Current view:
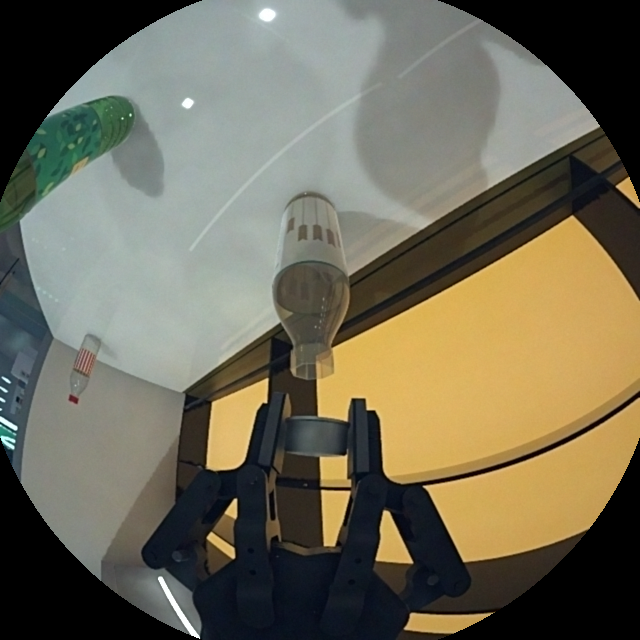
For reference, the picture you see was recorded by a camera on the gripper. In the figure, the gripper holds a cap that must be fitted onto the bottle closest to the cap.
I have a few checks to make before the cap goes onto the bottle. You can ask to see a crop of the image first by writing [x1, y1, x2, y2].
[250, 310, 430, 490]
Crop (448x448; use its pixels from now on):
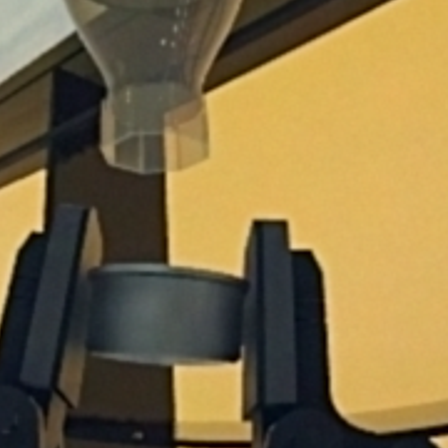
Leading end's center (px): (168, 282)
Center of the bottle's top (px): (156, 153)
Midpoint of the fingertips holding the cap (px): (170, 261)
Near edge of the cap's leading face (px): (168, 265)
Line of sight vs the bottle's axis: 67 degrees
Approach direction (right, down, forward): [-0.04, -0.81, 0.58]
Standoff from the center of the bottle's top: 32.1 mm
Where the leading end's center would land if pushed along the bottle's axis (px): (163, 139)

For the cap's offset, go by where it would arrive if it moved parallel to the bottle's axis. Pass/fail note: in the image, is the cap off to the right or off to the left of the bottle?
Off to the right

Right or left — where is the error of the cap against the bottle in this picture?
Right

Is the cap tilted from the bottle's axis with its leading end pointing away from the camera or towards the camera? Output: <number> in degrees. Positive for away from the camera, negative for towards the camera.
1

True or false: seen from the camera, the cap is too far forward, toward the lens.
True

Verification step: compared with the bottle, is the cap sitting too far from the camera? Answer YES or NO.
NO

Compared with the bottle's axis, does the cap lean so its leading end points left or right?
Right

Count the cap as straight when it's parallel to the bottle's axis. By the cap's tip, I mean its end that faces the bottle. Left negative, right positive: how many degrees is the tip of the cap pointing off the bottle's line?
7°
